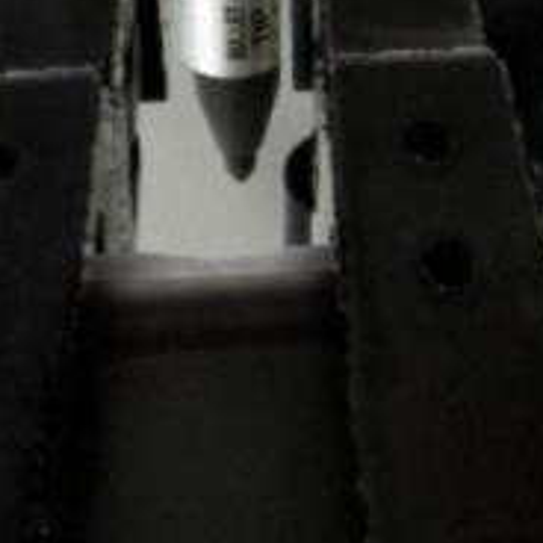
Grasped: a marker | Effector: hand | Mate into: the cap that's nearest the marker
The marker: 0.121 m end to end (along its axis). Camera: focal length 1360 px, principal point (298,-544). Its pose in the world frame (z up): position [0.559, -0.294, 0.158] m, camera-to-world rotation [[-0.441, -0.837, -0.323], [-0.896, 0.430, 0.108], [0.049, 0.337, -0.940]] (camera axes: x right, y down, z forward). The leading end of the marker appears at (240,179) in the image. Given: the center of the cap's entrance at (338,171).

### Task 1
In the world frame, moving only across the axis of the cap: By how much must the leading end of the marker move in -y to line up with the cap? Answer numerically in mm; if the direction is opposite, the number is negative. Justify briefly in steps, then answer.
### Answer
Move right ≈ 12.9 mm, along [-0.42, -0.91, 0.02]
Move away from the camera ≈ 18.2 mm, along [-0.05, 0.00, -1.00]
y: 12.9 × -0.91 + 18.2 × 0.0 = -11.7 mm
Answer: 11.7

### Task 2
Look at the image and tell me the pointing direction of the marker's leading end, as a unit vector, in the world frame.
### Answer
[-0.90, 0.43, -0.01]

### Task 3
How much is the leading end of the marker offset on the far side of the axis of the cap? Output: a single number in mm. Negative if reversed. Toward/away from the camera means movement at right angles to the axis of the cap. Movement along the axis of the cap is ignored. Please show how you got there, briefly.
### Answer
Leading end at (240,179), cap at (338,171)
Gap along the axis ≈ 17.7 mm
Pushed straight in, it lands at (246,290)
Its miss has a component of 113.8 px towards the camera
Scale that way ≈ 6.25 px/mm
Offset = 113.8 / 6.25 = 18.2 mm
Answer: -18.2

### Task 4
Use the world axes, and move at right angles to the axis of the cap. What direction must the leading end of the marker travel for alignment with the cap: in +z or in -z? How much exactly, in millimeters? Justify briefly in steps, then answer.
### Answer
Move right ≈ 12.9 mm, along [-0.42, -0.91, 0.02]
Move away from the camera ≈ 18.2 mm, along [-0.05, 0.00, -1.00]
z: 12.9 × 0.02 + 18.2 × -1.0 = -17.9 mm
Answer: -z, 17.9 mm

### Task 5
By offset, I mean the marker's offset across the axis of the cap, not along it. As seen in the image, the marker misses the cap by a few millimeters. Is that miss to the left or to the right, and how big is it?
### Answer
To the left, 12.9 mm

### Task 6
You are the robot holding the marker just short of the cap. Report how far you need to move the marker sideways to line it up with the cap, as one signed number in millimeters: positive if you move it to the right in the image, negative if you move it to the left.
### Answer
+12.9 mm

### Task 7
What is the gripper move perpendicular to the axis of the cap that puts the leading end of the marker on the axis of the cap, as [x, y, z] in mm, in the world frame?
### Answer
[-6.2, -11.6, -18.0]
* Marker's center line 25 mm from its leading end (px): (234,19)
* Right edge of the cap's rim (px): (386,169)
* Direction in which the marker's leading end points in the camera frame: [0.01, 0.94, 0.35]
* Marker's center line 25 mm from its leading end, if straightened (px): (232,11)
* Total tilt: 3 degrees
